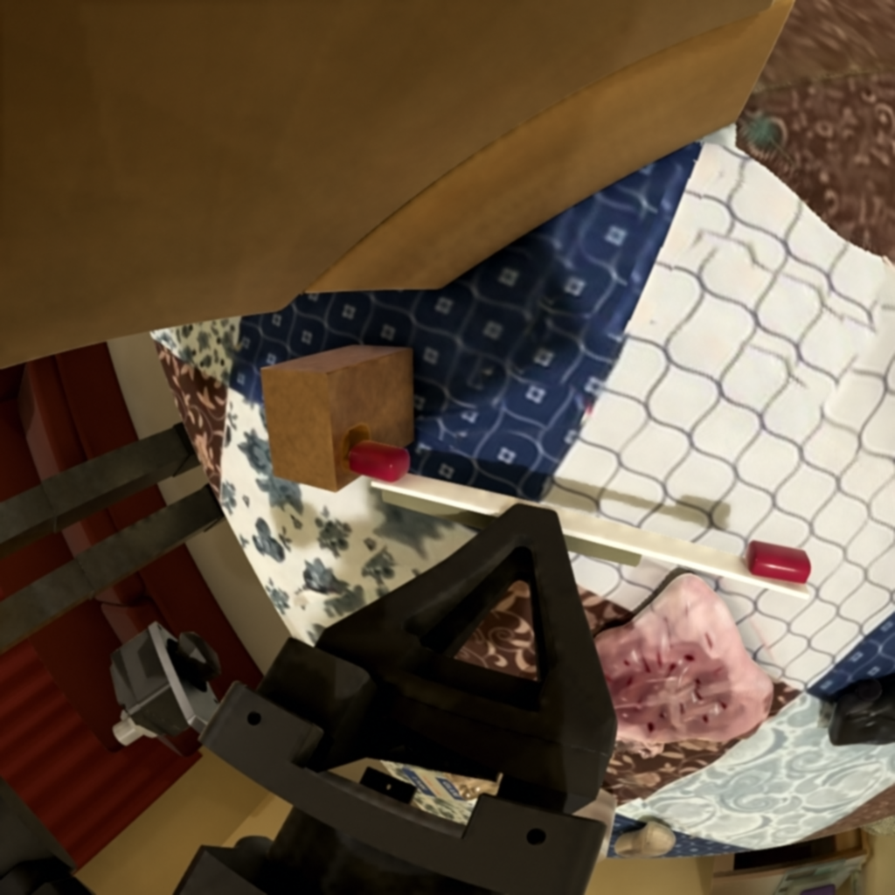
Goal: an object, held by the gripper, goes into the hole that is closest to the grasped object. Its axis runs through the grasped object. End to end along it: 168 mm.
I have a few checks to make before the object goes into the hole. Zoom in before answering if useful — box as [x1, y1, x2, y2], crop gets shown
[290, 360, 510, 580]
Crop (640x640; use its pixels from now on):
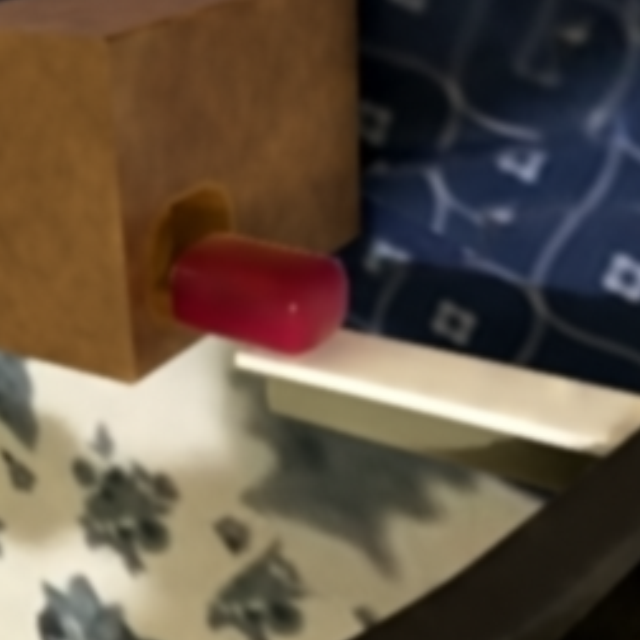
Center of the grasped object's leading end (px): x=193, y=276
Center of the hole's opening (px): x=191, y=254
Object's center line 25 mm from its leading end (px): x=360, y=320
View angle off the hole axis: 56°
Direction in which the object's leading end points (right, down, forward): [-0.91, -0.21, 0.36]
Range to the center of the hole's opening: 17.5 cm
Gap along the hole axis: 4.1 mm
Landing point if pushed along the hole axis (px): x=169, y=271
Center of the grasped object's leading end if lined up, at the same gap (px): x=216, y=259
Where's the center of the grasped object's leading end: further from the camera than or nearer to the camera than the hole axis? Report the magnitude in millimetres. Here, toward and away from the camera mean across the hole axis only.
4.6 mm nearer
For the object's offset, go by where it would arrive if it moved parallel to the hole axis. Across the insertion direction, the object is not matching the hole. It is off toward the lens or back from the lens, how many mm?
Toward the lens, 4.6 mm.
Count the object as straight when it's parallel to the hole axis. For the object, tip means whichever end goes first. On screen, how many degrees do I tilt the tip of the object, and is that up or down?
3°, down
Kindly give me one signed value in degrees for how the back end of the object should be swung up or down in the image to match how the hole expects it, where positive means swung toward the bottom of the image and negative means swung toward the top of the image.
-3°
